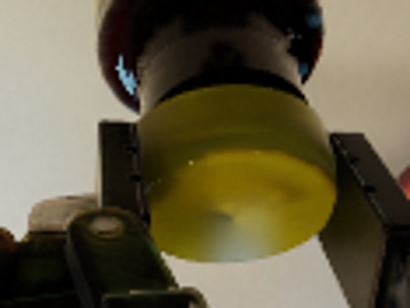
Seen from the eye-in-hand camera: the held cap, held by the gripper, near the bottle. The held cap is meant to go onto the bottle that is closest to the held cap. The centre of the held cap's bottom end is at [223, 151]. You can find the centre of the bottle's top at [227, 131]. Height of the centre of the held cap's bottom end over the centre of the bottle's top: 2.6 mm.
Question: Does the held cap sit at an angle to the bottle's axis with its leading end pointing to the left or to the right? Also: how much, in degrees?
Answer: 2° right
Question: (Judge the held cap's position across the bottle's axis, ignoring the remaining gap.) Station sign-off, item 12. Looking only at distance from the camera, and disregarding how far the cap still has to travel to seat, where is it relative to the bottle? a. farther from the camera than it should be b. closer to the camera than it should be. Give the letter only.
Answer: a
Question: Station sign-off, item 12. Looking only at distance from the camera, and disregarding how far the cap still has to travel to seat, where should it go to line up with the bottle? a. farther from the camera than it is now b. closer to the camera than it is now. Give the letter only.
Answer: b
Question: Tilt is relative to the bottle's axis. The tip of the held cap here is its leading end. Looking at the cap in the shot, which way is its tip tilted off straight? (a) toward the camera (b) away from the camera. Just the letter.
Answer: a
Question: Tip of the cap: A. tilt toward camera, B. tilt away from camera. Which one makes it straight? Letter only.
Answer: B
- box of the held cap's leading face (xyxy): [122, 85, 327, 207]
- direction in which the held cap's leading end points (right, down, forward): [0.01, -0.75, 0.66]
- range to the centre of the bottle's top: 17.3 cm
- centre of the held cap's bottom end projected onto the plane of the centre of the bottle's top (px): [221, 142]
